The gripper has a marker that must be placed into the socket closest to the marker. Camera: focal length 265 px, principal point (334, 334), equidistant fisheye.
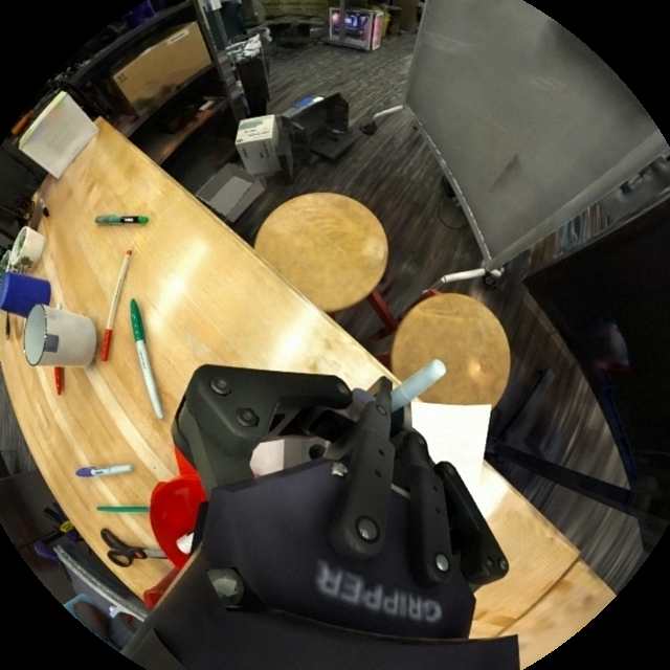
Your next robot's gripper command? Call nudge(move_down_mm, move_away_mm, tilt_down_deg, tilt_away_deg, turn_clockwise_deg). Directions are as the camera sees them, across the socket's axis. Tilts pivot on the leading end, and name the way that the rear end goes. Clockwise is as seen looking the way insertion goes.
nudge(1.6, 2.1, 2, -1, 0)
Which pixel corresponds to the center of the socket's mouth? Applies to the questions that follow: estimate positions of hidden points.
(318, 453)
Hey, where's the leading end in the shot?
(326, 446)
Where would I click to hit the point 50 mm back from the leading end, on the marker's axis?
(367, 420)
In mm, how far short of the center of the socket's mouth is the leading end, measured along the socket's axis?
18.9 mm
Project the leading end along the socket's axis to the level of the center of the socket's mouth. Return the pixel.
(315, 452)
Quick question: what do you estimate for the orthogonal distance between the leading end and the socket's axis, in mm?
2.7 mm
